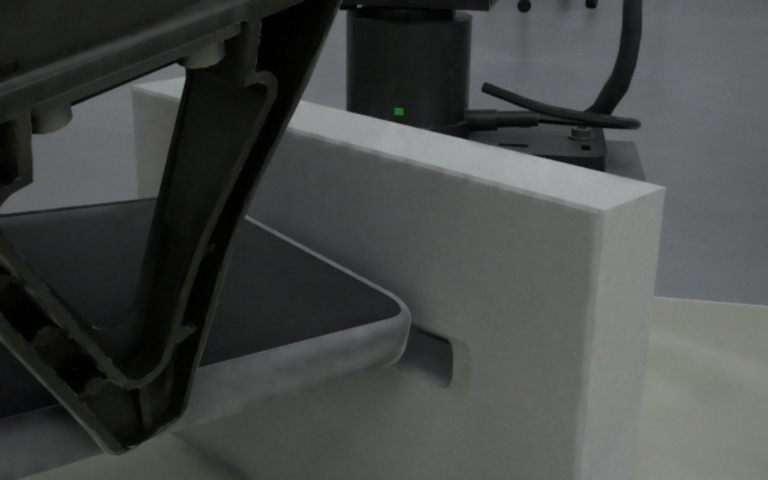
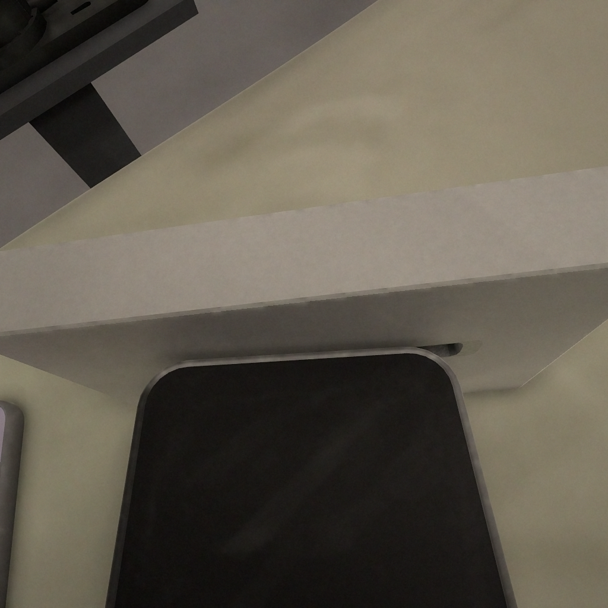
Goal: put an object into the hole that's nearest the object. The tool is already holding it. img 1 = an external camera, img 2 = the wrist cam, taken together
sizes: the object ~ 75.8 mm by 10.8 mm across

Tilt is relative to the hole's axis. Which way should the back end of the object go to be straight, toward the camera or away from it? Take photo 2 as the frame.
Away from the camera, by 7.1°.

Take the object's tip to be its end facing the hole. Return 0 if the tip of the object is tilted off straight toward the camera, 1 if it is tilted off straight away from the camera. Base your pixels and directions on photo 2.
1

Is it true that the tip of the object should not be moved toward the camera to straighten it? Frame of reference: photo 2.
No

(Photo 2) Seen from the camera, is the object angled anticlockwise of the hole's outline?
No

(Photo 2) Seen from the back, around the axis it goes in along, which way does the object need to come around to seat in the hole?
Counterclockwise

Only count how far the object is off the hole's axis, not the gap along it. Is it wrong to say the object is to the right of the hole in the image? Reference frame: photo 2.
Yes

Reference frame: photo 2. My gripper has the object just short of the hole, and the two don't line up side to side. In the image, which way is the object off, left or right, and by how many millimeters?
Left, 5 mm

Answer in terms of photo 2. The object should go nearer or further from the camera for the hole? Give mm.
Further, 10 mm.
